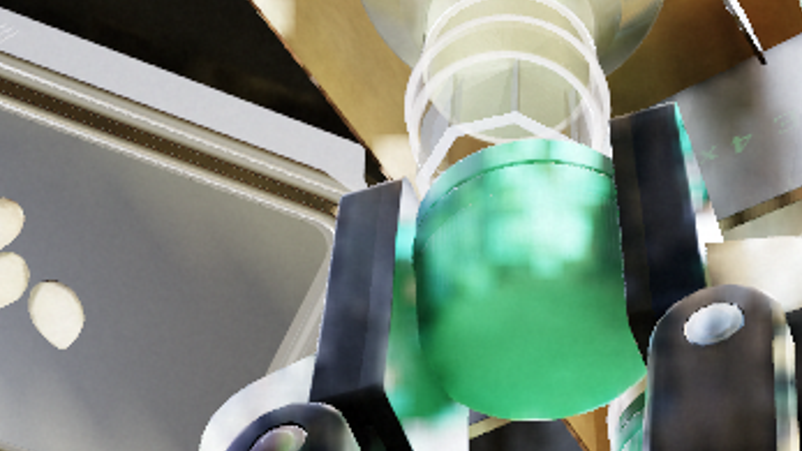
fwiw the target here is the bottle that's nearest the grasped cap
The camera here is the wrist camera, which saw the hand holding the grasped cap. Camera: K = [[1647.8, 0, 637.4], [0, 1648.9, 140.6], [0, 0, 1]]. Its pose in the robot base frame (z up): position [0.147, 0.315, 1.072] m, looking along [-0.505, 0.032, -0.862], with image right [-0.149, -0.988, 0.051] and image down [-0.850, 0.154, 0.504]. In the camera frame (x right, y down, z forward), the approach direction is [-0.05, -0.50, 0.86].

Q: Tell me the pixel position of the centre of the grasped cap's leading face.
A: (531, 223)

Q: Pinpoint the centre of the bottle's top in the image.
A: (505, 189)

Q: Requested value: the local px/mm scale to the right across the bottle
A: 8.6

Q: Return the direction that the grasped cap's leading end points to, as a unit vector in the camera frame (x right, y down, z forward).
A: [-0.12, -0.67, 0.73]

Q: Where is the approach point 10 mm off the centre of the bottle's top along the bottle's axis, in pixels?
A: (503, 237)

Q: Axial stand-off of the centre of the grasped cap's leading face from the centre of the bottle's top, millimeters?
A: 13.5 mm

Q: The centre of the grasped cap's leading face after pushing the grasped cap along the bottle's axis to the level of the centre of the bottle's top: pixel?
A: (532, 159)

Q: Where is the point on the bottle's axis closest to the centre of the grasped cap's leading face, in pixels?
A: (502, 255)

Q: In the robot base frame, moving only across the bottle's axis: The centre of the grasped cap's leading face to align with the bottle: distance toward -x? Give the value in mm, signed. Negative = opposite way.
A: 3.5

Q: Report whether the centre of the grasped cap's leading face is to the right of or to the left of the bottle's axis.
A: right

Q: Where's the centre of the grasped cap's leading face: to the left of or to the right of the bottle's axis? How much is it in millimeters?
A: 3.0 mm right

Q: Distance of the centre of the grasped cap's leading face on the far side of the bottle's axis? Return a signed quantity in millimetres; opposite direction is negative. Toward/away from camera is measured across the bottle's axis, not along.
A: -4.2

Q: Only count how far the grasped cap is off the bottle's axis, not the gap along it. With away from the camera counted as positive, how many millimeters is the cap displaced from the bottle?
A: -4.2 mm

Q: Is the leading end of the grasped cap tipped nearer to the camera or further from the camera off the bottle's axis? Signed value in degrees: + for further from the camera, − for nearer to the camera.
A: -12

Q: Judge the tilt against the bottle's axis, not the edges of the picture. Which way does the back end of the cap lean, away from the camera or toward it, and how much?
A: Away from the camera, 12 degrees.

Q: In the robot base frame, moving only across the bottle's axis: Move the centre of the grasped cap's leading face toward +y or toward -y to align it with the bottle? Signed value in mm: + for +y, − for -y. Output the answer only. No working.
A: 3.8

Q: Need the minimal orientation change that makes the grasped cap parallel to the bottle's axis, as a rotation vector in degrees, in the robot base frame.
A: [-2, 13, 0]

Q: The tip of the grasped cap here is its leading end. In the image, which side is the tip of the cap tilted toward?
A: Left

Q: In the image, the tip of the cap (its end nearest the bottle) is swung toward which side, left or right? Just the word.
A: left

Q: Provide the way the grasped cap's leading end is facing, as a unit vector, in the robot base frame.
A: [0.22, 0.04, -0.97]

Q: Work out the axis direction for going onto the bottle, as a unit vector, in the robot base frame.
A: [0.00, 0.00, -1.00]
